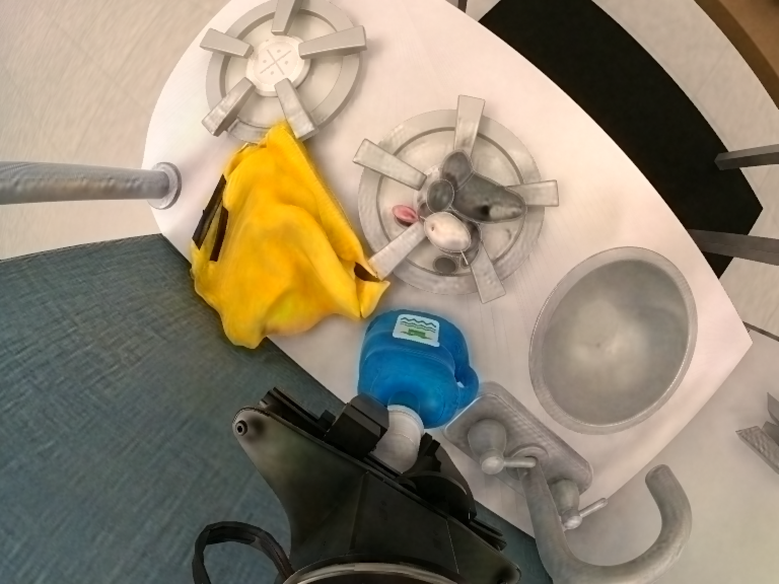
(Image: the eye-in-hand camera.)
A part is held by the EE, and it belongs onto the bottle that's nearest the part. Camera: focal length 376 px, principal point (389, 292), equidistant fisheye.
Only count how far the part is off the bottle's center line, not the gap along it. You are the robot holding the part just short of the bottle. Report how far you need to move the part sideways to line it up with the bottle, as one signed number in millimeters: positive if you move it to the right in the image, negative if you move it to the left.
+1.6 mm
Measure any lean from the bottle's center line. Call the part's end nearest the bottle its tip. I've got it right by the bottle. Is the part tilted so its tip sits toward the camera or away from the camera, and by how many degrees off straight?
Tip away from the camera, 9°
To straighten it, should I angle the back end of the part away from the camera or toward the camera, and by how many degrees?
Away from the camera, 9 degrees
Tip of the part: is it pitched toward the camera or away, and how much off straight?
Away, 9°
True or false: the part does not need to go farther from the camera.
True
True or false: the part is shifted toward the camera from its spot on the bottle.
False
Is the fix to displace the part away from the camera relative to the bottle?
No
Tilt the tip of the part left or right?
Right
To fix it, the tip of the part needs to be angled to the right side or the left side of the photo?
It needs to be angled to the right side.
